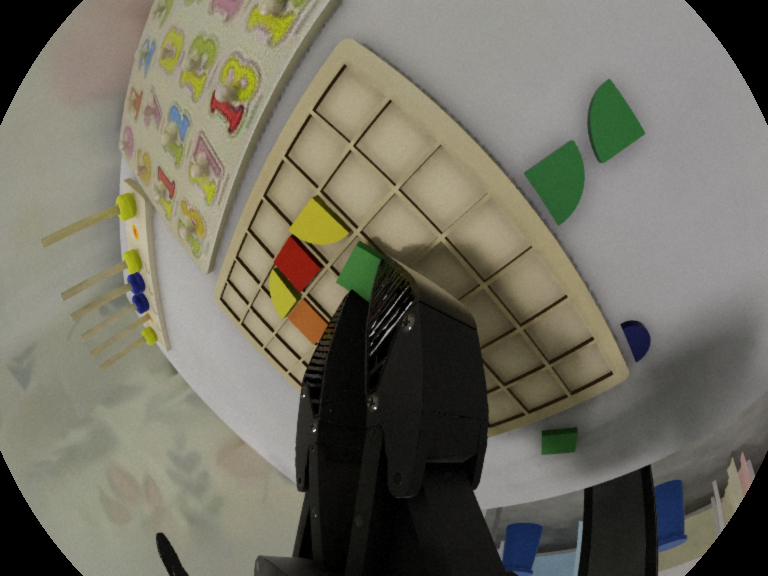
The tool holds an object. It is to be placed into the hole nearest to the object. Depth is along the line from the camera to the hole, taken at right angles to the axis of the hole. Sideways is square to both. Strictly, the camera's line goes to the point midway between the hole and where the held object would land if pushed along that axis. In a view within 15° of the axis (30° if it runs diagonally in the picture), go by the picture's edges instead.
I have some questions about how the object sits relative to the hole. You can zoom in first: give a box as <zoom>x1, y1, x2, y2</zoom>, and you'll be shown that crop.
<zoom>320, 190, 520, 390</zoom>
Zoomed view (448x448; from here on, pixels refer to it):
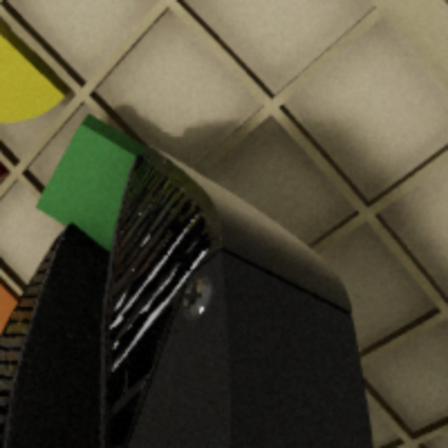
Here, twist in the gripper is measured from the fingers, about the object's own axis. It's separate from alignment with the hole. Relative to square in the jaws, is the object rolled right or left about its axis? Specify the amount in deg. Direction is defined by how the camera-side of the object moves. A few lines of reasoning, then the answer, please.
Across its leading end, its midline runs from (63, 156) to (166, 217)
Square in the fingers, that would run from (68, 149) to (160, 223)
So it's rolled about 10° left
=> 10° left
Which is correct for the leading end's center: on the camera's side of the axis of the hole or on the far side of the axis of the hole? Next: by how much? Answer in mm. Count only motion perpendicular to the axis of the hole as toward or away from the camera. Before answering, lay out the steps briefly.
Leading end at (115, 186), hole at (90, 181)
Gap along the axis ≈ 5.7 mm
Pushed straight in, it lands at (125, 176)
Its miss has a component of 28.5 px towards the camera
Scale that way ≈ 3.5 px/mm
Offset = 28.5 / 3.5 = 8.1 mm
=> 8.1 mm to the camera's side
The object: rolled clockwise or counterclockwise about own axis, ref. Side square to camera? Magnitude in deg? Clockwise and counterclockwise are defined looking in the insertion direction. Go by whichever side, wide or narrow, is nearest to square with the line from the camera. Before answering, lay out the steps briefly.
Across its leading end, its midline runs from (63, 156) to (166, 217)
Square to the camera, that would run from (62, 159) to (168, 214)
So it's rolled about 4° clockwise
=> 4° clockwise
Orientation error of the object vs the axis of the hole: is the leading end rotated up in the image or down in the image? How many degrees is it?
11° up
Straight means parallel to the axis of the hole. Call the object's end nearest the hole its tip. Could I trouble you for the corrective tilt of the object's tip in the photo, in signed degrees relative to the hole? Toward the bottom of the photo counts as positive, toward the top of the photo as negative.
+11°
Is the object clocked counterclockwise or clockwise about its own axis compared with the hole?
Counterclockwise
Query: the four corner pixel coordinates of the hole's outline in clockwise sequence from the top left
(83, 100), (170, 190), (98, 253), (20, 172)
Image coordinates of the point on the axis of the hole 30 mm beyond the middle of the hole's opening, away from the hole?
(23, 242)
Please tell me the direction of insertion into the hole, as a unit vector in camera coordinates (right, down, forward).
[0.39, -0.45, 0.80]
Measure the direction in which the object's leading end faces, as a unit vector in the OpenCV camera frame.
[0.25, -0.59, 0.77]
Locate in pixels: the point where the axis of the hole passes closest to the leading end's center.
(79, 191)
